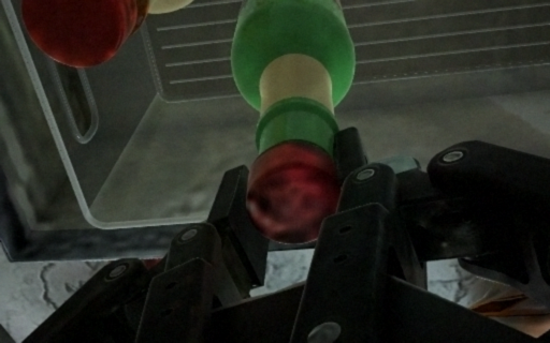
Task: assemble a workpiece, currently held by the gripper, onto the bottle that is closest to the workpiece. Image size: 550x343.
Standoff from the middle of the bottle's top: 1 mm

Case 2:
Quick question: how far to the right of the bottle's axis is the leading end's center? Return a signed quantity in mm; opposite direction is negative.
-1

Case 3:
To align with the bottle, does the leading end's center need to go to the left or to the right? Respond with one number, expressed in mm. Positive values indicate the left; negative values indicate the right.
-1
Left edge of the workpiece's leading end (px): (247, 180)
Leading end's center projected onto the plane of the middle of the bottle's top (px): (293, 179)
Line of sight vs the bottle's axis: 32°
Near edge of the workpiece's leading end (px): (295, 140)
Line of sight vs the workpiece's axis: 31°

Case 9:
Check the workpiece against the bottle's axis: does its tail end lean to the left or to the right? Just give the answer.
Right
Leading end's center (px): (293, 181)
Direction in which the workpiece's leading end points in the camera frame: [-0.02, -0.49, 0.87]
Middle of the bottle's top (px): (296, 173)

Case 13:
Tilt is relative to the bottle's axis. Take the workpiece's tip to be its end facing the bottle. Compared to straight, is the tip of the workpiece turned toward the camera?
No

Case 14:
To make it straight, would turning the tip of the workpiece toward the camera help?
Yes

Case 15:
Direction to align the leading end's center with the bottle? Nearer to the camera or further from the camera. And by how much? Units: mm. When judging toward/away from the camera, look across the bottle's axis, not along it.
Nearer, 2 mm

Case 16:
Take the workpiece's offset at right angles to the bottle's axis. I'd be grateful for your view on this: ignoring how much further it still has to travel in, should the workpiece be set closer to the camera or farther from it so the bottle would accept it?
closer
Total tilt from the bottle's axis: 5°
